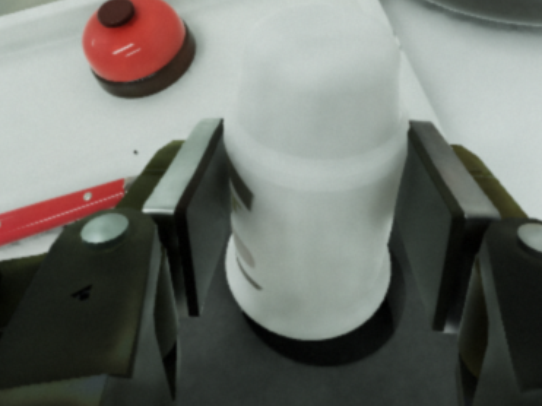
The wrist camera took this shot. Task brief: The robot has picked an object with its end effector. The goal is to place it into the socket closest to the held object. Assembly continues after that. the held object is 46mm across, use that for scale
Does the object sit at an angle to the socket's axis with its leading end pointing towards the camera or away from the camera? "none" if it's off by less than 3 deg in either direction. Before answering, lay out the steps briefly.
If it were straight, the object would be seen about 35° from end-on
It's seen about 35° from end-on
Its tail end leans 35 - 35 = 0°
=> none
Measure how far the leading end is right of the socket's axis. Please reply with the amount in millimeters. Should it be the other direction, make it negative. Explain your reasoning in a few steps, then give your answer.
Leading end at (307, 256), socket at (320, 276)
Gap along the axis ≈ 2.6 mm
Pushed straight in, it lands at (307, 262)
Its miss has a component of 14.1 px left
Scale that way ≈ 3.54 px/mm
Offset = 14.1 / 3.54 = 4.0 mm
=> -4.0
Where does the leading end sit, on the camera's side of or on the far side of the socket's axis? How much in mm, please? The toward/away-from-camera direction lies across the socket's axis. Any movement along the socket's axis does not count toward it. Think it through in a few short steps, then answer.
Leading end at (307, 256), socket at (320, 276)
Gap along the axis ≈ 2.6 mm
Pushed straight in, it lands at (307, 262)
Its miss has a component of 12.9 px away from the camera
Scale that way ≈ 3.12 px/mm
Offset = 12.9 / 3.12 = 4.1 mm
=> far side, 4.1 mm
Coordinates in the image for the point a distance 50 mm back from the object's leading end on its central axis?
(316, 114)
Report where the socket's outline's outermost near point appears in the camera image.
(315, 366)
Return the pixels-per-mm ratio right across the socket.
3.6
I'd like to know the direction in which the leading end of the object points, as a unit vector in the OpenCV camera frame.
[-0.01, 0.80, 0.60]
